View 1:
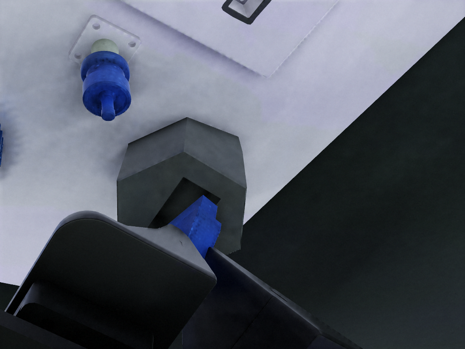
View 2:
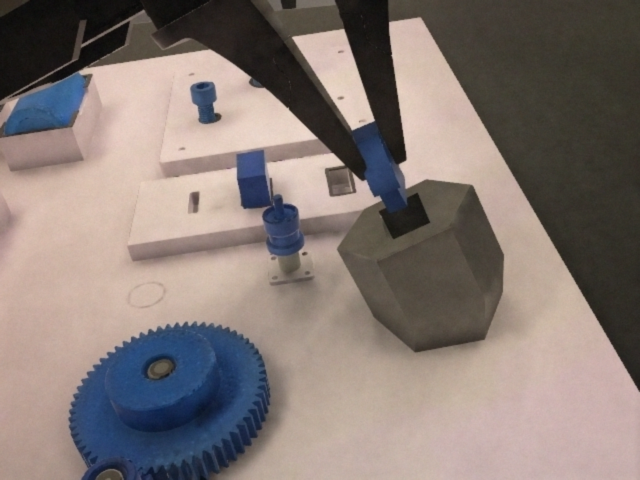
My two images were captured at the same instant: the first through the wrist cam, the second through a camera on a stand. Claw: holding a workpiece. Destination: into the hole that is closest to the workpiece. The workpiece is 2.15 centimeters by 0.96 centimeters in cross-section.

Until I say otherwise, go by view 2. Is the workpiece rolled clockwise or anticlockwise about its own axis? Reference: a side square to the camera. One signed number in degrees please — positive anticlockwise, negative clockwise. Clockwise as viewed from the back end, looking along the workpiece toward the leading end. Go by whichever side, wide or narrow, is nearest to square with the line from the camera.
-12
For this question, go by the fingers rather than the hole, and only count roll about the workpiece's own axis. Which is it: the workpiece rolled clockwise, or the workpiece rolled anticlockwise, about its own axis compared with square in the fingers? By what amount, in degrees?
10 degrees clockwise
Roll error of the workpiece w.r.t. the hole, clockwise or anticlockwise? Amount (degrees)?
10 degrees clockwise
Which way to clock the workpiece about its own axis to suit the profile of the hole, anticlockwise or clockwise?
Anticlockwise
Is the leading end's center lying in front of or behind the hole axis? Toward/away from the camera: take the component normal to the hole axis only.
Behind
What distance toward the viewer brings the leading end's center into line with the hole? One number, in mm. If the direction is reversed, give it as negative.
5.3
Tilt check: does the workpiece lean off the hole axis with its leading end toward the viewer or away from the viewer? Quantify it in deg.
10 degrees away
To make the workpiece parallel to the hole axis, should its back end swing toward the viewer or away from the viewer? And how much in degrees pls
10 degrees away
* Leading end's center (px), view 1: [191, 216]
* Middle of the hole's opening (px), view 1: [180, 216]
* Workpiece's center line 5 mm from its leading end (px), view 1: [189, 225]
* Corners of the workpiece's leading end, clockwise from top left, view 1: [166, 225], [203, 194], [217, 206], [180, 236]
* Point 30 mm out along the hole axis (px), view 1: [175, 269]
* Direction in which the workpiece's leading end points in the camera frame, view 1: [0.07, -0.56, 0.82]
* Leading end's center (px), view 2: [397, 194]
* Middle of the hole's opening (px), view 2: [403, 216]
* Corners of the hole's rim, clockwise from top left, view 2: [378, 211], [417, 192], [430, 222], [387, 242]
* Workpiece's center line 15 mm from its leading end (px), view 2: [379, 160]
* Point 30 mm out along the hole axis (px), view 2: [364, 139]
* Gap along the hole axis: 5.9 mm
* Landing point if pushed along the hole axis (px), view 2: [404, 209]
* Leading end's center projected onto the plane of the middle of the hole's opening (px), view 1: [192, 207]
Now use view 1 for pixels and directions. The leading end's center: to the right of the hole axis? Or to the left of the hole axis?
Right
